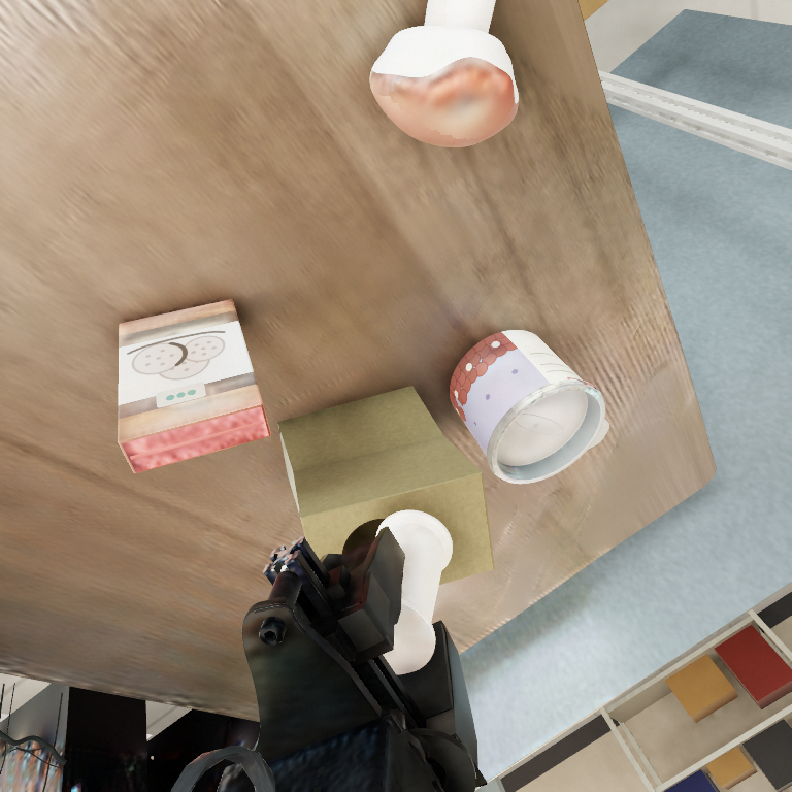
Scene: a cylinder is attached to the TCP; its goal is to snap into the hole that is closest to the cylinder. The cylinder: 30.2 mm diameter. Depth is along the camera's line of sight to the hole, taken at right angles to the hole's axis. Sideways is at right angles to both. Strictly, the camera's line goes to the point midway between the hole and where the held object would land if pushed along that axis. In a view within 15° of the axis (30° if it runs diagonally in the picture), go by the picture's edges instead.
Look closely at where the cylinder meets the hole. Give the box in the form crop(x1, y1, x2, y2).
crop(260, 470, 470, 680)
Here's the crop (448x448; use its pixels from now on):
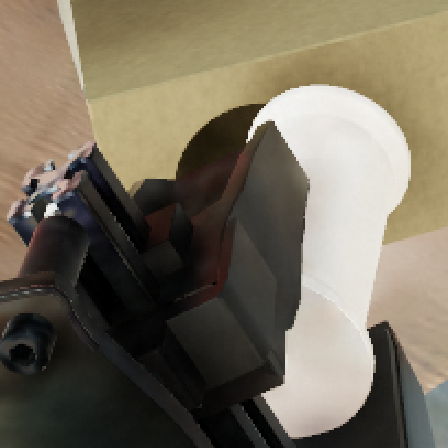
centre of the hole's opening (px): (254, 178)
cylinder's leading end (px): (328, 155)
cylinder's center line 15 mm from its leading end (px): (313, 207)
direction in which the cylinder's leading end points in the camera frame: [0.20, -0.36, 0.91]
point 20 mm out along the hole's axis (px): (277, 233)
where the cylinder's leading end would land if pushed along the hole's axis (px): (313, 127)
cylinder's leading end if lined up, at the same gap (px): (267, 209)

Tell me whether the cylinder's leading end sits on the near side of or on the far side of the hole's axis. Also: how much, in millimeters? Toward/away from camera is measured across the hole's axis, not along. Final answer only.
3.9 mm to the near side

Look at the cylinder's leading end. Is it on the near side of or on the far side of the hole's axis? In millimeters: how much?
3.9 mm to the near side

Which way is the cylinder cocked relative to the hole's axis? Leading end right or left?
right

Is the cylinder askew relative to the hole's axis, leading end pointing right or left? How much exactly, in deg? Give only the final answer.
26° right
